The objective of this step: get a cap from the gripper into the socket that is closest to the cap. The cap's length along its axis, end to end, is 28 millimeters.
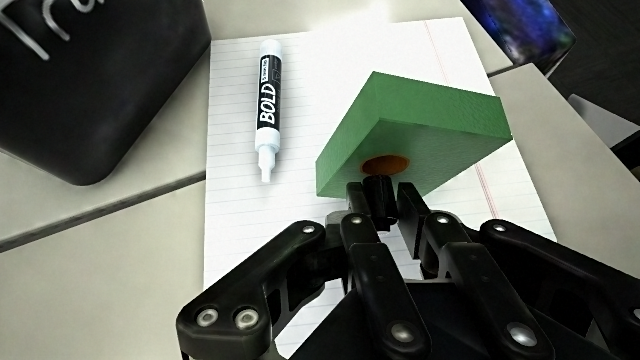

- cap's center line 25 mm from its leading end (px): (380, 226)
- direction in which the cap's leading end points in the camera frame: [-0.01, -0.92, 0.40]
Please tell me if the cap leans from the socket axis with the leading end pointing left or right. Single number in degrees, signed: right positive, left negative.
1
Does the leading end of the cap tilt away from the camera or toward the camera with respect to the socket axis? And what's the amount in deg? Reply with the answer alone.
toward, 1°
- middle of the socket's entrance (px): (384, 166)
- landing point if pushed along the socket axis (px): (376, 176)
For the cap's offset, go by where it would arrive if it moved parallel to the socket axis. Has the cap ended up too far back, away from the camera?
Yes
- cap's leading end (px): (376, 179)
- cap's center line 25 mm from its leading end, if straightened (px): (382, 226)
